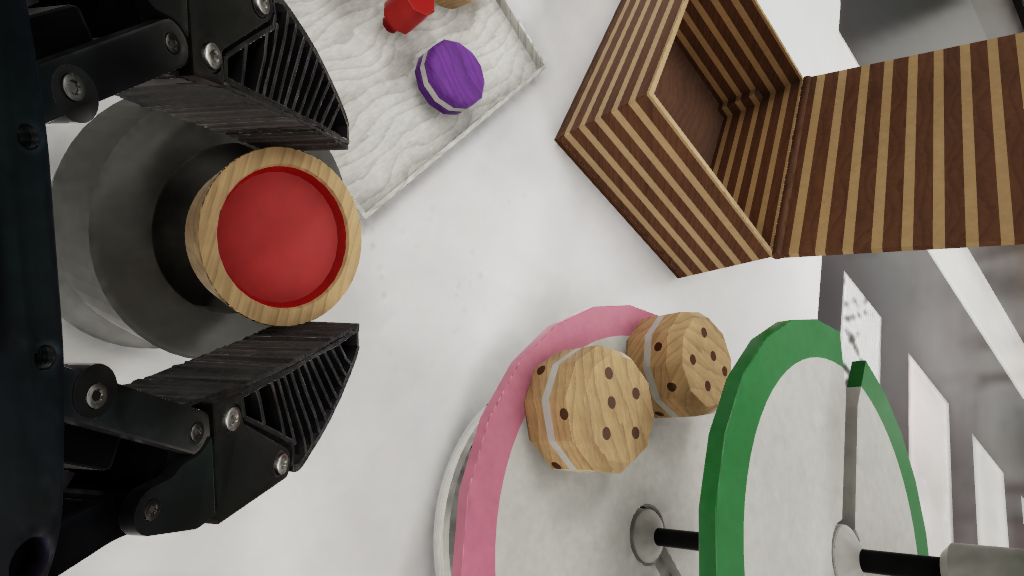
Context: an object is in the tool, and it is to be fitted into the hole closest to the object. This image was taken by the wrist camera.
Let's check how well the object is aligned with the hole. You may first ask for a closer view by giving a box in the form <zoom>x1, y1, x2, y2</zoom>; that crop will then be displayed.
<zoom>40, 50, 390, 400</zoom>
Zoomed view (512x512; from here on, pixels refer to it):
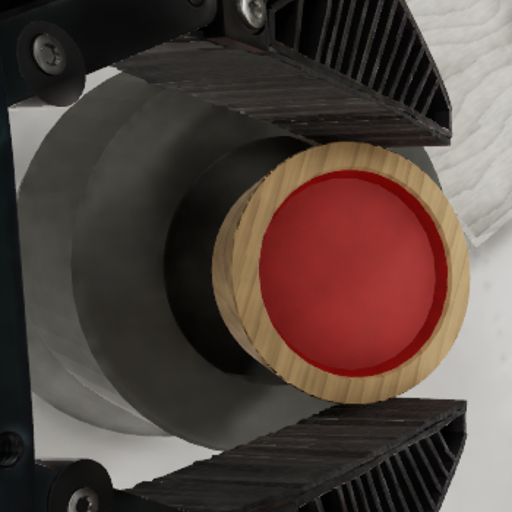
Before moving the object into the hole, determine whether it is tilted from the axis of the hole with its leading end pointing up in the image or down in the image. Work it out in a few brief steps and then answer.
Leading end at (319, 274)
10 mm back along its center line: (345, 274)
If it were straight, that would be at (347, 282)
The difference has a component of 6.9 px up in the image
At about 4.92 px/mm, that's 6.9 / 4.92 = 1.4 mm
Its rear end leans asin(1.4 / 10) = 8° that way, so its leading end points down in the image
Answer: down
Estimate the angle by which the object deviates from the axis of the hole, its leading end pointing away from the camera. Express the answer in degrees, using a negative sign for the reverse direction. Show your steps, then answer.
Leading end at (319, 274)
10 mm back along its center line: (345, 274)
If it were straight, that would be at (347, 282)
The difference has a component of 4.1 px toward the camera
At about 4.33 px/mm, that's 4.1 / 4.33 = 0.9 mm
Its rear end leans asin(0.9 / 10) = 5° that way, so its leading end points away from the camera
Answer: +5
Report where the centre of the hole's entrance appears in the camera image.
(294, 263)
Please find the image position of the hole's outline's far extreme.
(395, 291)
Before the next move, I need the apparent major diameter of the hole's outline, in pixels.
251
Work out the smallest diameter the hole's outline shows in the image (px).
233
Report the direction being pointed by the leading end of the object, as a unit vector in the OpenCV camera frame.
[-0.77, -0.05, 0.64]
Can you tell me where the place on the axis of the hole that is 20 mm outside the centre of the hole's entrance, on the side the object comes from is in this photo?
(348, 278)
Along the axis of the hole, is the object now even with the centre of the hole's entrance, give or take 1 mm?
no
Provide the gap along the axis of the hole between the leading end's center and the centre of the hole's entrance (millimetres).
9.6
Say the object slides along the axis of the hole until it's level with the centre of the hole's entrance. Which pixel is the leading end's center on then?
(294, 267)
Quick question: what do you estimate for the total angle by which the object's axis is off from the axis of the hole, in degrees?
10
